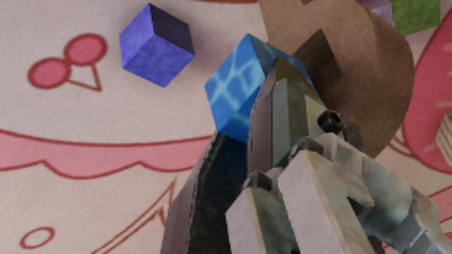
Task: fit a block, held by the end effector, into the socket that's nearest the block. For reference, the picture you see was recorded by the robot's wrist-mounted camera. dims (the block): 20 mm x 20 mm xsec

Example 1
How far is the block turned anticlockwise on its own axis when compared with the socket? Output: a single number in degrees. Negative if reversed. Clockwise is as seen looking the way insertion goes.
4
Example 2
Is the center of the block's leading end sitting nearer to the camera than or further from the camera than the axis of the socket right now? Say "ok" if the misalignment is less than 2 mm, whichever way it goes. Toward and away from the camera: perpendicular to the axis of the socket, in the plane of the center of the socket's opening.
nearer
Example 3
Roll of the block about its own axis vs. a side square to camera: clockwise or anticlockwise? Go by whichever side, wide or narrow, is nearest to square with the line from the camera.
clockwise
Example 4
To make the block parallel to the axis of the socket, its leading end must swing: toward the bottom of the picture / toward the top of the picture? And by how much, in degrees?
down, 2 deg
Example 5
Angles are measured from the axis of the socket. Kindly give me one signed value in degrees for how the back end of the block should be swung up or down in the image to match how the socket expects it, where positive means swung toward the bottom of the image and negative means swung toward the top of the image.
-2°
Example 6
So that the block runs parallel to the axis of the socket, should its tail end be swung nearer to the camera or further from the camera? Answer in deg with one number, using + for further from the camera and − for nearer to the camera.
-3
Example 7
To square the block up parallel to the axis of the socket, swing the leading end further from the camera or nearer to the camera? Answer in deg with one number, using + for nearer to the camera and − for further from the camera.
-3
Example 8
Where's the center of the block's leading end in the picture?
x=290, y=109
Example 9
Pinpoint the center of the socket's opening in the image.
x=305, y=74
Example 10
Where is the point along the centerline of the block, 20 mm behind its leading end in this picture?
x=232, y=81
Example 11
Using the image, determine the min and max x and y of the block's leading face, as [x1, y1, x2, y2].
[259, 60, 325, 159]
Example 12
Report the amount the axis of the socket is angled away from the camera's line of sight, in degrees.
51 deg
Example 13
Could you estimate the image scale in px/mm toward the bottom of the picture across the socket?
3.4
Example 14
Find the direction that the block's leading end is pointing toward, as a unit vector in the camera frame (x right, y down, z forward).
[0.73, 0.39, 0.56]
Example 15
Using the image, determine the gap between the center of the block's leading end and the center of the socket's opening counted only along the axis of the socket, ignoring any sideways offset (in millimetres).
8.2 mm
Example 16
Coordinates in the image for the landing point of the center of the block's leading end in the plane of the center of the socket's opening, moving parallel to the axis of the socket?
x=310, y=119
